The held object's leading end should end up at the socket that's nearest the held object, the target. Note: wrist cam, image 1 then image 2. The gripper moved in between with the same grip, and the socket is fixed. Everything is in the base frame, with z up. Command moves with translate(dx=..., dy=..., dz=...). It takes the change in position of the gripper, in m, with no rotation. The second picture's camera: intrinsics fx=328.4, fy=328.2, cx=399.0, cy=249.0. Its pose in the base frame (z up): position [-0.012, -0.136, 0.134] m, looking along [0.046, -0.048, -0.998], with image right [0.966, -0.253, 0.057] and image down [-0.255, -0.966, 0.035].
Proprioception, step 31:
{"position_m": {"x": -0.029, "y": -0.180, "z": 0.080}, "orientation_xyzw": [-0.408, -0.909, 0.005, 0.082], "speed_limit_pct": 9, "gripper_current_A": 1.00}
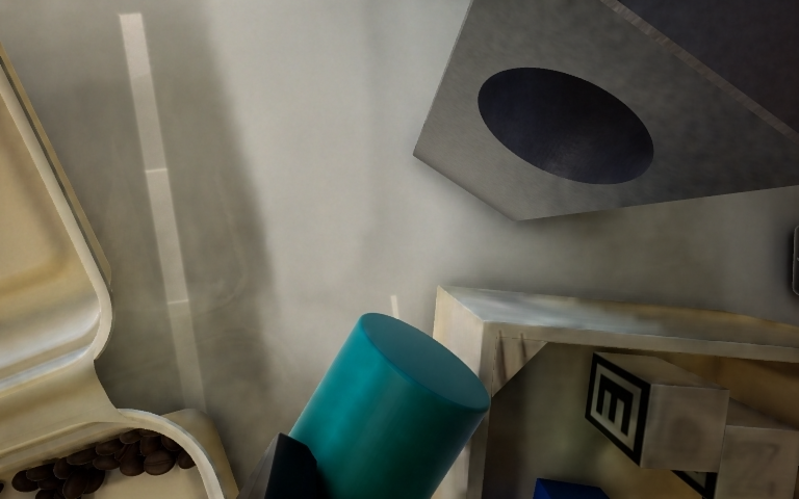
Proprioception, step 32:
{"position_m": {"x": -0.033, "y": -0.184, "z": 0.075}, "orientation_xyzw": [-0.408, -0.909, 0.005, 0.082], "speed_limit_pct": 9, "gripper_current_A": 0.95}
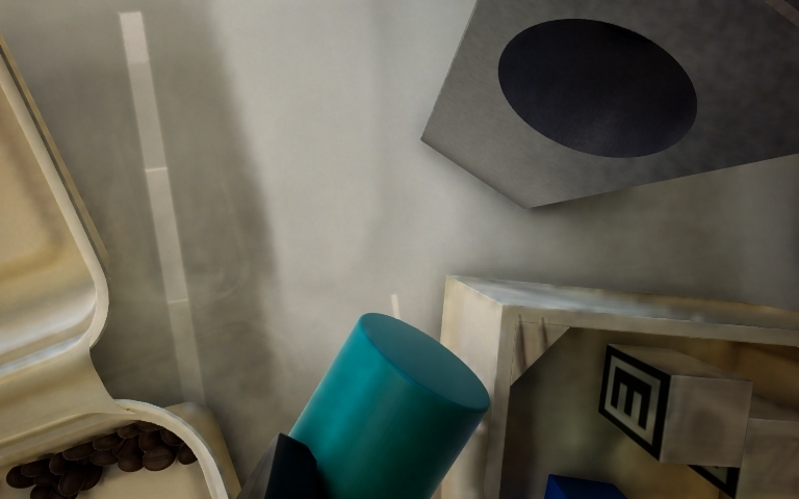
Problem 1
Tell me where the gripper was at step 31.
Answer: {"x": -0.029, "y": -0.180, "z": 0.080}
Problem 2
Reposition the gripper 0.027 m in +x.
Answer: translate(dx=0.027, dy=0.000, dz=0.000)
